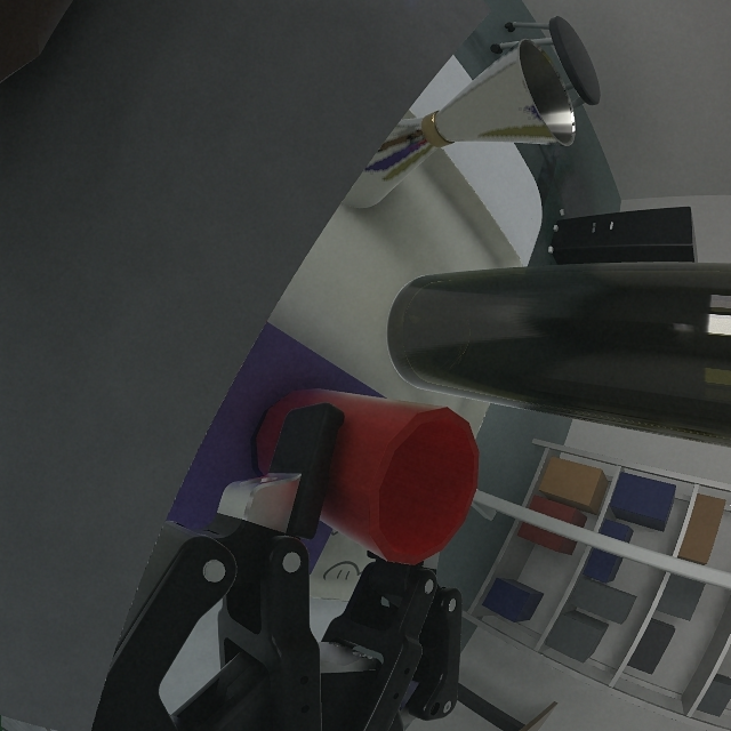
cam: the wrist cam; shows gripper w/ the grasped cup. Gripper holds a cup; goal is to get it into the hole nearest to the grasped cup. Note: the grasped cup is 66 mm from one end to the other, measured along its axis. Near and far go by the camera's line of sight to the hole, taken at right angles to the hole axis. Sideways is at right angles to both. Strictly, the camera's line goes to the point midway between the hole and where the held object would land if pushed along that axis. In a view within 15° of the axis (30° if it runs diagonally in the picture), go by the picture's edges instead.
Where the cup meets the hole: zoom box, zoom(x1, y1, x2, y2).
zoom(160, 290, 460, 590)
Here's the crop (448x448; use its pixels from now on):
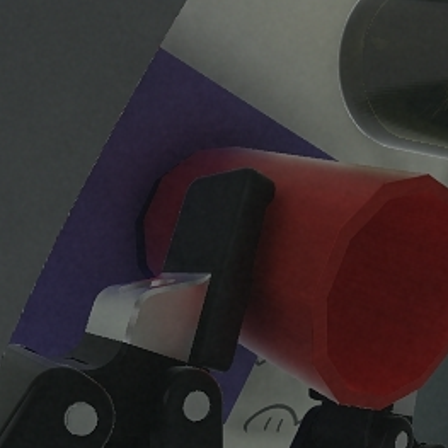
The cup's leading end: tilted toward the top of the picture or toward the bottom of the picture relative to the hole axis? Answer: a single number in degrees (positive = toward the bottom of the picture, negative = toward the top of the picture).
4.4
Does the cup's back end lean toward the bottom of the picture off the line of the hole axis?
no
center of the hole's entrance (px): [212, 232]
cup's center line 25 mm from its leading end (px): [273, 250]
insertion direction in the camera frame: [-0.61, -0.11, 0.79]
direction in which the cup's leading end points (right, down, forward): [-0.63, -0.03, 0.78]
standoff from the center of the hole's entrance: 0.0037 m
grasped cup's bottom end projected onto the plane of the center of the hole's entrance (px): [213, 225]
